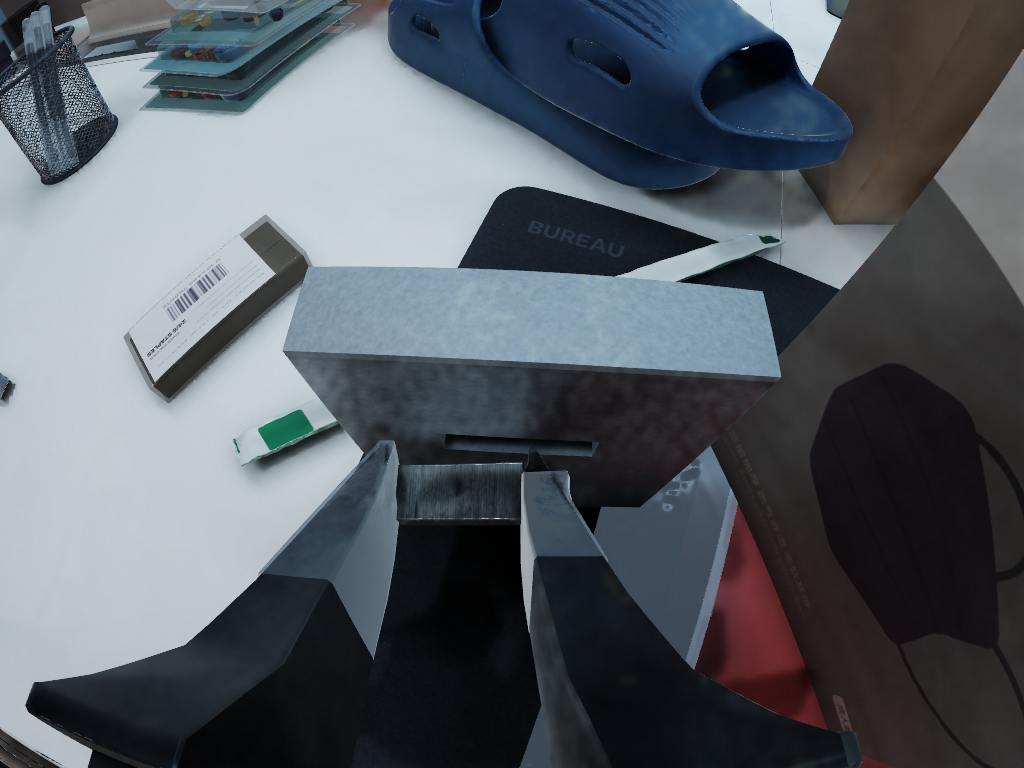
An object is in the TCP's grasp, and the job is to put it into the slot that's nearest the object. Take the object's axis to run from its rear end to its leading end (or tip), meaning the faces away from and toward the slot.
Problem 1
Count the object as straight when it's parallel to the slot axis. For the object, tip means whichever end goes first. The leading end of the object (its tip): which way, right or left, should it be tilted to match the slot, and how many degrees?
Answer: Right, 2°
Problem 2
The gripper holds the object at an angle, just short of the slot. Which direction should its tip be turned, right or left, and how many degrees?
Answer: Right, 2 degrees
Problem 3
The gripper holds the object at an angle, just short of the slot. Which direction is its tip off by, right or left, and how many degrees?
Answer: Left, 2 degrees
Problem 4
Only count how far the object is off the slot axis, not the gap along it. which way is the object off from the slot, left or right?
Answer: left
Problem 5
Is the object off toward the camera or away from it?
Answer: away
